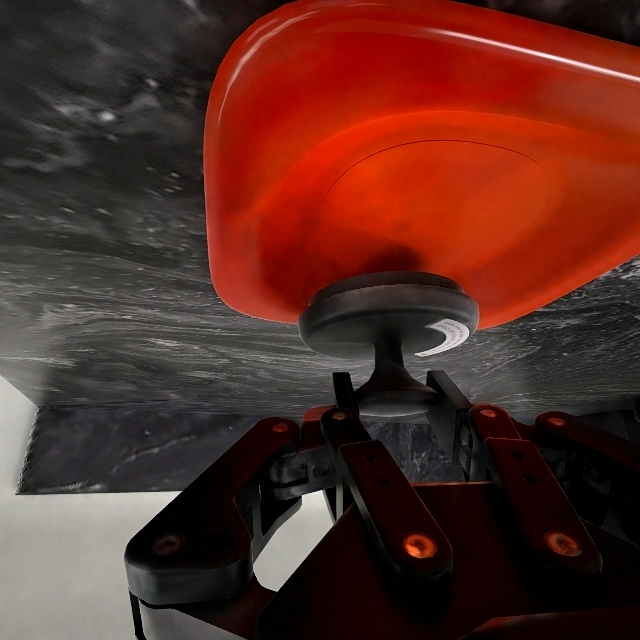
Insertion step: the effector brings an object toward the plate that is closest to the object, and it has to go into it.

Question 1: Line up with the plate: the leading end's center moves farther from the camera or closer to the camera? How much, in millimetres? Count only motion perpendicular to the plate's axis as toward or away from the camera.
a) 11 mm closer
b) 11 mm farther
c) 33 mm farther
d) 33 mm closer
d
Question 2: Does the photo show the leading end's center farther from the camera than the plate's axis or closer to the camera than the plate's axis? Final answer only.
farther
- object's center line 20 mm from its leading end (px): (388, 349)
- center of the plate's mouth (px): (426, 260)
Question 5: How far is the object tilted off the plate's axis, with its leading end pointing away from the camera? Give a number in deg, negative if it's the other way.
-2
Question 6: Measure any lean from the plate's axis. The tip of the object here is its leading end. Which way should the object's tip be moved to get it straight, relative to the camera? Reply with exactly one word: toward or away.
away
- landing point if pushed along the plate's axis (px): (384, 302)
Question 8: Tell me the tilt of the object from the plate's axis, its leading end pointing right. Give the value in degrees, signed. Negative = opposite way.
0
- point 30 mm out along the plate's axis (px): (437, 340)
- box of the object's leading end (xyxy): [308, 270, 464, 329]
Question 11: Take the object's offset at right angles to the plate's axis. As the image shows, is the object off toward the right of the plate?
No
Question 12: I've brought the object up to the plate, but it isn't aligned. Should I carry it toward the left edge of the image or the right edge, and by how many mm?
The right edge, 18 mm
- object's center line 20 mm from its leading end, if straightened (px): (387, 349)
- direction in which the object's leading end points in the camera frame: [-0.02, -0.94, 0.34]
